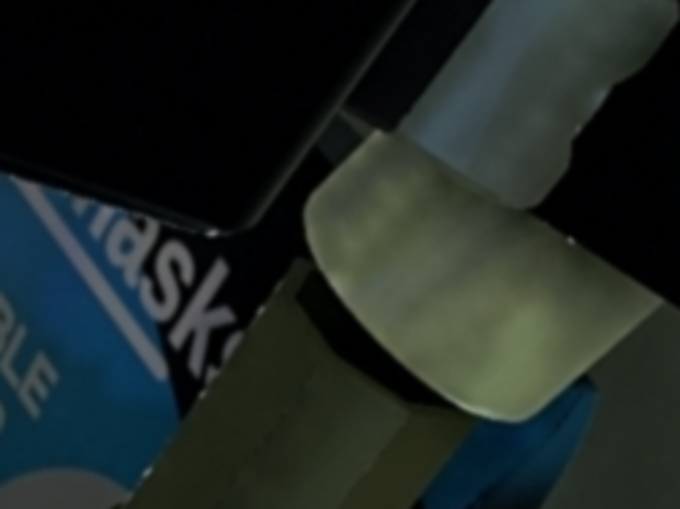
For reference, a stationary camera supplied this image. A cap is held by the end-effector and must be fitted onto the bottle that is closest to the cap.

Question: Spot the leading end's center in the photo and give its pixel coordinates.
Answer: [417, 314]
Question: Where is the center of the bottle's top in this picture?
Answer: [387, 339]
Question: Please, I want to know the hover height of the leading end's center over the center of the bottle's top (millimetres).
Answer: 4.1 mm
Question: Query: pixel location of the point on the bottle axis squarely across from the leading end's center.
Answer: [413, 303]
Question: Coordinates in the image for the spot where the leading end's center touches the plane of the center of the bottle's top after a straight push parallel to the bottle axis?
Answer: [390, 350]
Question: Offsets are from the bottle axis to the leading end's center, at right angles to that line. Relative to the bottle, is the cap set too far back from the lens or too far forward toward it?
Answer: Too far forward toward the lens, 1.5 mm.
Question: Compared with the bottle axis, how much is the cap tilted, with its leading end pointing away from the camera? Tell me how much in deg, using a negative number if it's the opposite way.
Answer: -3
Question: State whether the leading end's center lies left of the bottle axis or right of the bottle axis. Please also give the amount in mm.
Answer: Right, 0.8 mm
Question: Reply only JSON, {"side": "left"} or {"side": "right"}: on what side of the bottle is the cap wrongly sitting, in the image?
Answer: {"side": "right"}
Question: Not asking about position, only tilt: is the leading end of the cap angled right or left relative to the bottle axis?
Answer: Left
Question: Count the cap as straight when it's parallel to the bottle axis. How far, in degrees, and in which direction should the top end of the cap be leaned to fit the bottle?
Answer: 8° to the left
